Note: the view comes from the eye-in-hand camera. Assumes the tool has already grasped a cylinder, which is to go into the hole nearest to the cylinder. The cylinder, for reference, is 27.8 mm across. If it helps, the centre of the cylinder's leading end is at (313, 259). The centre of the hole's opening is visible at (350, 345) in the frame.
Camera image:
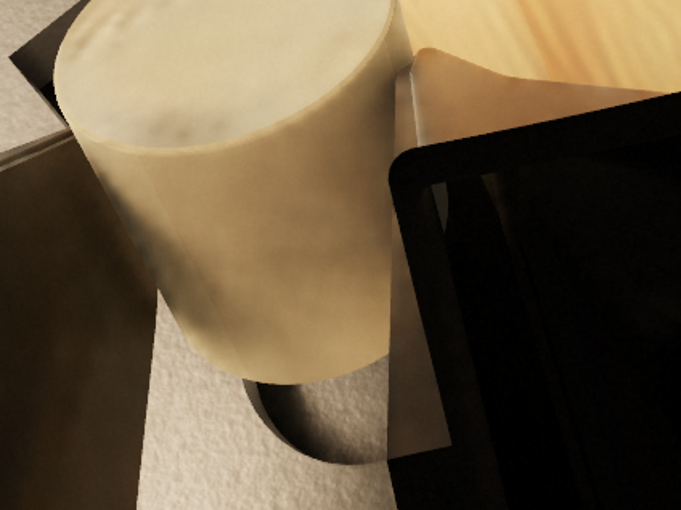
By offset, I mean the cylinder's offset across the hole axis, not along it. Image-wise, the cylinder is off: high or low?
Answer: High
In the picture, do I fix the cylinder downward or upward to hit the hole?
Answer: Fix it downward in the picture.
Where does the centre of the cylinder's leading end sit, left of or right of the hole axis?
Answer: Left
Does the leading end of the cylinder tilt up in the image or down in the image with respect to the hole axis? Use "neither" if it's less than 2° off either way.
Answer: Down
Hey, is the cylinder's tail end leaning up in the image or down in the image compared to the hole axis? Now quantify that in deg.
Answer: Up, 27°
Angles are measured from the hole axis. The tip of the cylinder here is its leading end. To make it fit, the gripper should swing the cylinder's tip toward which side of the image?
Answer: Left
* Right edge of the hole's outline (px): (464, 344)
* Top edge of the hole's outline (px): (349, 234)
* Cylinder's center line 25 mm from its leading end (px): (237, 64)
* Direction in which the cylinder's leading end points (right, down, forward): [0.24, 0.73, 0.64]
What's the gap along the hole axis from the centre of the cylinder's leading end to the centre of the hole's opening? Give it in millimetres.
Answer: Can't tell exactly when looking along the axis: about 32 to 48 mm. A look from the side would help.
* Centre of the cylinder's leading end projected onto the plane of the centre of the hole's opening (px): (345, 323)
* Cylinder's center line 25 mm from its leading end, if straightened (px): (279, 190)
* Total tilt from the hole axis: 29°
